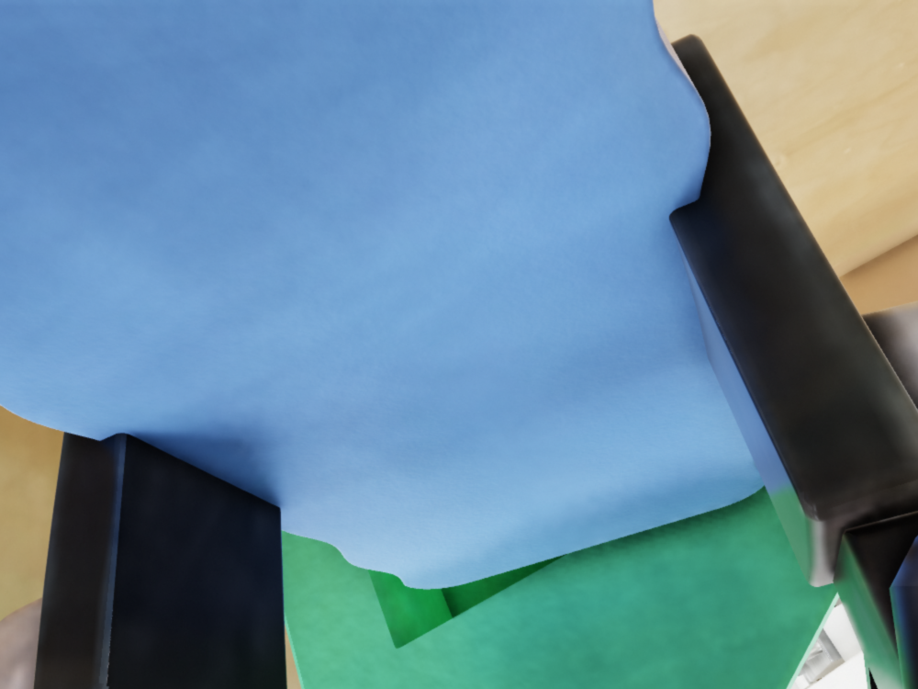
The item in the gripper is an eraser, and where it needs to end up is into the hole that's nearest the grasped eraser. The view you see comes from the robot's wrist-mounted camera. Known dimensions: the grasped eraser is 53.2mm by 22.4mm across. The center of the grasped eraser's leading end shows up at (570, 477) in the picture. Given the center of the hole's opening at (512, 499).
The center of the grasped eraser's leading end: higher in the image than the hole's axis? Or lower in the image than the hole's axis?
higher
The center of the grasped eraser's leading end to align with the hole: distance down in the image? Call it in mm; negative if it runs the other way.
1.4
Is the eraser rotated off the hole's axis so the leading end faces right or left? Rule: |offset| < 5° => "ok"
ok
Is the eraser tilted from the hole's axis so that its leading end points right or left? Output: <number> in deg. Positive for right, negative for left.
1
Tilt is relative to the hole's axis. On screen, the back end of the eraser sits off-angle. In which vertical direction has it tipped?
Up
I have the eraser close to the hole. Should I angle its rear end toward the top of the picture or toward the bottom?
Bottom
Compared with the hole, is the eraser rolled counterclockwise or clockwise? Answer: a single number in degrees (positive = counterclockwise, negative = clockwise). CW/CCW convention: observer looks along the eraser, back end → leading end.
-12
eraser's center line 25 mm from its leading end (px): (514, 412)
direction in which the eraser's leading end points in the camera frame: [0.40, 0.46, 0.79]
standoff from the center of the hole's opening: 3.4 mm
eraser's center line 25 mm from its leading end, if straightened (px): (517, 424)
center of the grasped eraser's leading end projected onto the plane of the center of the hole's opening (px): (575, 483)
